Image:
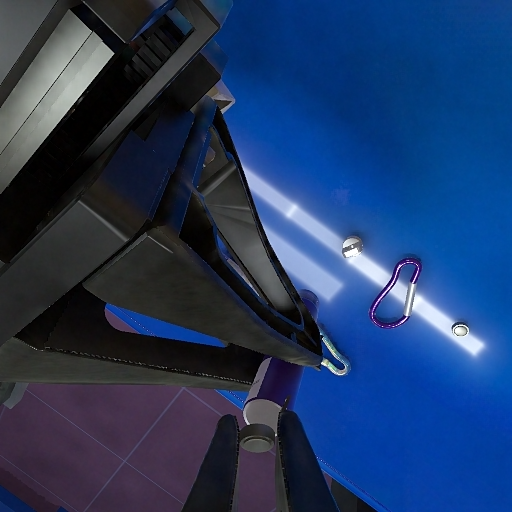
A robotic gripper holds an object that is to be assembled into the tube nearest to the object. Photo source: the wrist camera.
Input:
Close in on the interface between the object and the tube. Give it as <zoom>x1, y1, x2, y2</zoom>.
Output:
<zoom>210, 370, 310, 470</zoom>
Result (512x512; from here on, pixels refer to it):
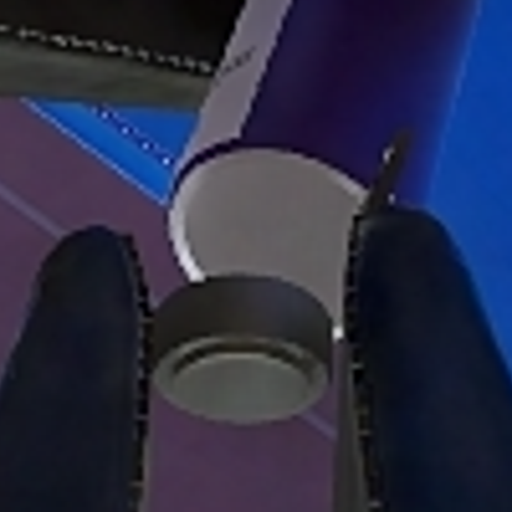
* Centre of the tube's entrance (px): [286, 245]
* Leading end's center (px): [242, 319]
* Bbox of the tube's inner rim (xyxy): [185, 160, 390, 327]
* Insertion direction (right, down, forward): [0.28, -0.39, 0.88]
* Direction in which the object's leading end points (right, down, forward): [0.02, -0.61, 0.79]
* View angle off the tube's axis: 47.5 degrees
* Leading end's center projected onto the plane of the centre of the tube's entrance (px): [268, 244]
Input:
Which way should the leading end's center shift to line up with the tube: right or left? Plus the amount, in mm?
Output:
1 mm right
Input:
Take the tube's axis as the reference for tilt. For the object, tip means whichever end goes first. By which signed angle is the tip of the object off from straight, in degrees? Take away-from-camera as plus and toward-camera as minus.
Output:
-10.3°
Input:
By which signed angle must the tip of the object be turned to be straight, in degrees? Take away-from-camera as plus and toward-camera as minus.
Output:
+10.3°
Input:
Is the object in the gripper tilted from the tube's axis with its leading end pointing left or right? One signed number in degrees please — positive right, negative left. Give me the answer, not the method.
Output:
-17.7
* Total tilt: 20.4 degrees
